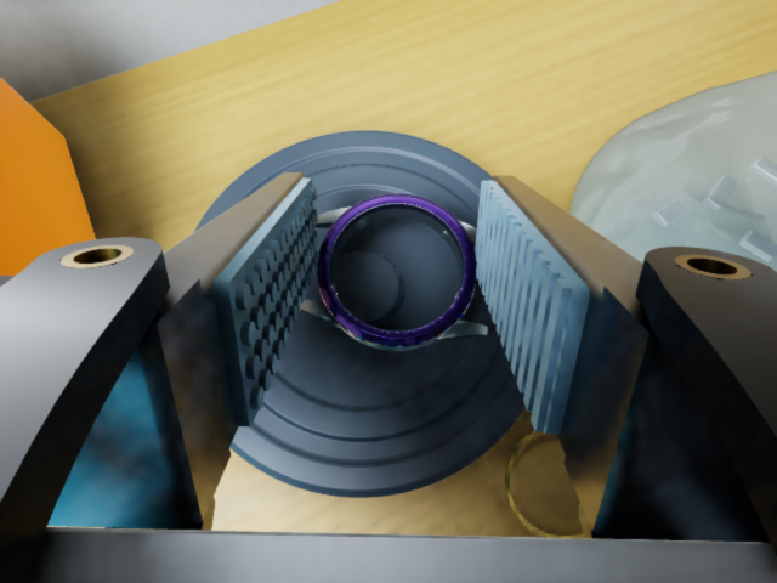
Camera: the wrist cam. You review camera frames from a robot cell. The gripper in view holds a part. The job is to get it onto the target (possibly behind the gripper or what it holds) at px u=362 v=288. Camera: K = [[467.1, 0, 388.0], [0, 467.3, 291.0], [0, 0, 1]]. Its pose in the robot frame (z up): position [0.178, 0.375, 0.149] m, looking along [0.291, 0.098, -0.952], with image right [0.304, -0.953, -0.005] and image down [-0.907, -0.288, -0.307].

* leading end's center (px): (396, 276)
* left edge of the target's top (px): (171, 303)
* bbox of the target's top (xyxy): [172, 129, 553, 494]
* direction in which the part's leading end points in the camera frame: [0.01, 0.26, 0.97]
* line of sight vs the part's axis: 17 degrees
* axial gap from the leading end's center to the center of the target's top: 17.2 mm
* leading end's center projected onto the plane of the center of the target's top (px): (396, 296)

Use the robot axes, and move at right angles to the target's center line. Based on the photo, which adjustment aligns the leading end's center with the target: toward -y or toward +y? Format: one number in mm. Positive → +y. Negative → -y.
10.0

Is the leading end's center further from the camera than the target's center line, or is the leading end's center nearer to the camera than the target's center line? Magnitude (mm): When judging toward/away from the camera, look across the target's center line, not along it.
nearer, 3.1 mm

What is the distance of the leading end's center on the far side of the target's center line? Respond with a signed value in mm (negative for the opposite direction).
-3.1

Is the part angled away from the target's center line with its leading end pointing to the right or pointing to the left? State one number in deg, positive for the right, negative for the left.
0

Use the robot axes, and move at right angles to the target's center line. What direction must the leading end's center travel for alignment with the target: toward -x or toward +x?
-x

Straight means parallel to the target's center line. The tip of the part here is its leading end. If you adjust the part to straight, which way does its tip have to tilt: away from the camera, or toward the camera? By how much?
Toward the camera, 3 degrees

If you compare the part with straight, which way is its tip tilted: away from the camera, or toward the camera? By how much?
Away from the camera, 3 degrees

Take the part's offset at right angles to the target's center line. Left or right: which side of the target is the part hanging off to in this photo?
right

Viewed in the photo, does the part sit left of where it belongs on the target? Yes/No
No

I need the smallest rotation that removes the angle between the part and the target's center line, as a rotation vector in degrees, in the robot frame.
[-1, 3, 0]

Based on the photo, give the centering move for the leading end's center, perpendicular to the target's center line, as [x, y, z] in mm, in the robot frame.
[-0.8, 10.0, 0.0]
